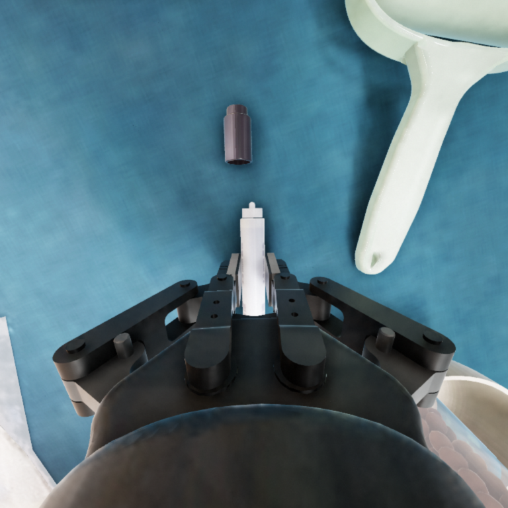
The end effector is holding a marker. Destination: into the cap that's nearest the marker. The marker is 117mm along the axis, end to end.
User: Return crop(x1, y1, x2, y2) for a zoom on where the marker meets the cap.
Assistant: crop(190, 130, 330, 270)
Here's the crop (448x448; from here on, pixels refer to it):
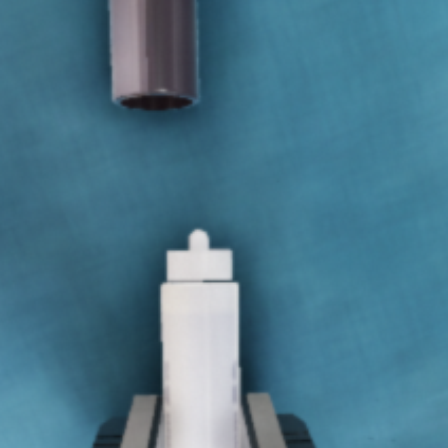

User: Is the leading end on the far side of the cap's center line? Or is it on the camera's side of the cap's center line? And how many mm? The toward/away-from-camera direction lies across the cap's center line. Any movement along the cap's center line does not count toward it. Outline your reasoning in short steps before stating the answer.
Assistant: Leading end at (198, 229), cap at (156, 102)
Gap along the axis ≈ 25.9 mm
Pushed straight in, it lands at (196, 100)
Its miss has a component of 1.9 px towards the camera
Scale that way ≈ 0.98 px/mm
Offset = 1.9 / 0.98 = 1.9 mm
So: 1.9 mm to the camera's side

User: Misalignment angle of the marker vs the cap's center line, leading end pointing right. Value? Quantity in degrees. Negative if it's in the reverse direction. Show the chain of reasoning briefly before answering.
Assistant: Leading end at (198, 229)
30 mm back along its center line: (201, 369)
If it were straight, that would be at (201, 368)
The difference has a component of 0.3 px left
At about 4.49 px/mm, that's 0.3 / 4.49 = 0.1 mm
Its back end leans asin(0.1 / 30) = 0° that way
So: 0

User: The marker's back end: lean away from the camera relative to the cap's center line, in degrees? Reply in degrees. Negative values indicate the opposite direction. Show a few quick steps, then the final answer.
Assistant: If it were straight, the marker would be seen about 89° from end-on
It's seen about 86° from end-on
Its back end leans 89 - 86 = 3° towards the camera, so its leading end points away from the camera
So: -3

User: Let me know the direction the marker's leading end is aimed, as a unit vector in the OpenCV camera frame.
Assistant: [-0.02, -0.98, -0.17]

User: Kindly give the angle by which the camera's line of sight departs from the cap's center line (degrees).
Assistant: 79

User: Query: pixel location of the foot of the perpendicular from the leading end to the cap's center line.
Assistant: (160, 230)
